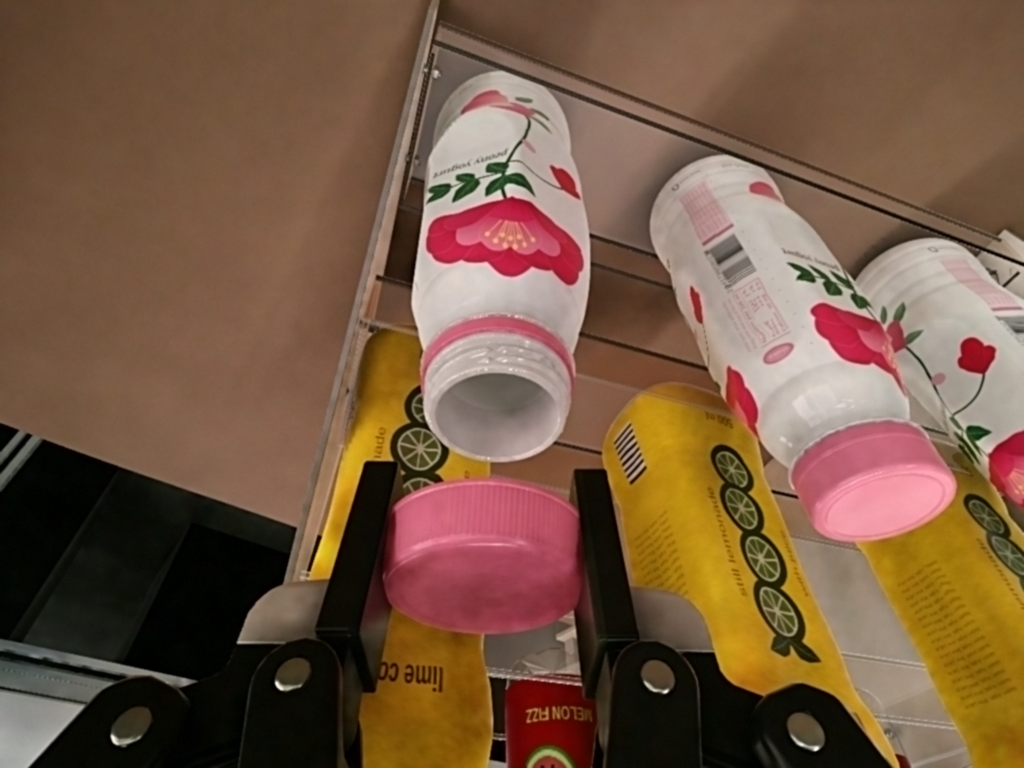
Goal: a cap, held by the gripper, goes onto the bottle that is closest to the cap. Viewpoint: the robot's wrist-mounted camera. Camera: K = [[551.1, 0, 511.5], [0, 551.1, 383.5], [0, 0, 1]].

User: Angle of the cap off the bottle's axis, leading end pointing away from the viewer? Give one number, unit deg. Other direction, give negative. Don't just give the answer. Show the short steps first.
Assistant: If it were straight, the cap would be seen about 58° from end-on
It's seen about 60° from end-on
Its tail end leans 60 - 58 = 2° away from the viewer, so its leading end points toward the viewer
Final answer: -2
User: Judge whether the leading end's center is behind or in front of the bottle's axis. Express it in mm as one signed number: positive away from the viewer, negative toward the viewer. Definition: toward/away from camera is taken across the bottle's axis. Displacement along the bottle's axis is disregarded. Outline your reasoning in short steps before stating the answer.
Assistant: Leading end at [485, 537], bottle at [497, 419]
Gap along the axis ≈ 33.8 mm
Pushed straight on, it lands at [489, 417]
Its miss has a component of 1.7 px toward the viewer
Scale that way ≈ 2.78 px/mm
Offset = 1.7 / 2.78 = 0.6 mm
Final answer: -0.6
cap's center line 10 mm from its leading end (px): [484, 584]
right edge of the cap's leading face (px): [586, 540]
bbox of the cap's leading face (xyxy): [383, 477, 587, 584]
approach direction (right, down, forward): [-0.01, -0.68, 0.73]
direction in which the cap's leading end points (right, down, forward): [0.00, -0.70, 0.72]
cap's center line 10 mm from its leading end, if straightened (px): [484, 584]
